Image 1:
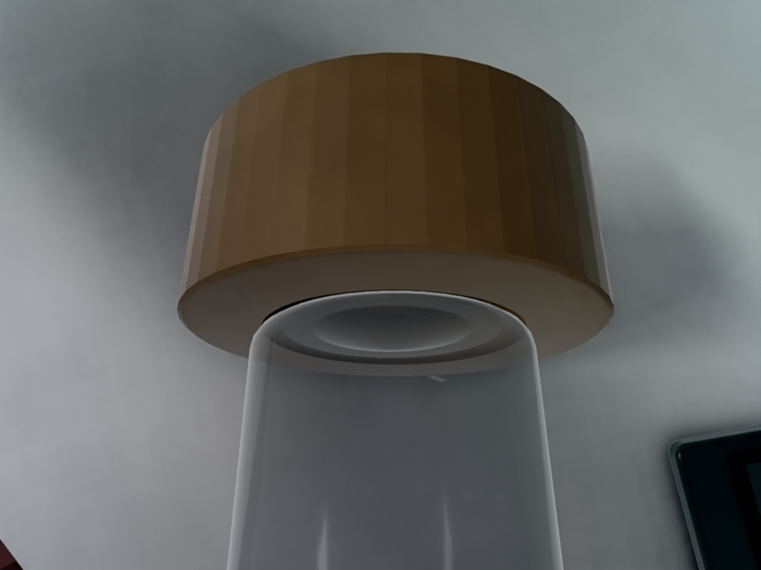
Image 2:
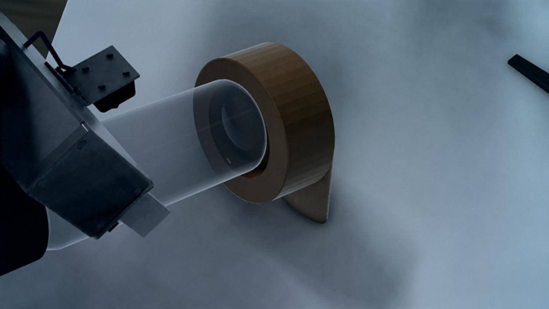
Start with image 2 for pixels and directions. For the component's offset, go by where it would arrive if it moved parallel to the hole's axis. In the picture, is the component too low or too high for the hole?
It's too high in the picture.

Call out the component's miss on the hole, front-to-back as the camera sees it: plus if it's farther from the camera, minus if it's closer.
-6 mm

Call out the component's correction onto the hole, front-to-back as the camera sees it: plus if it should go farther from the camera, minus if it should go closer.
+6 mm

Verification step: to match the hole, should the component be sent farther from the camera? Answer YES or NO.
YES
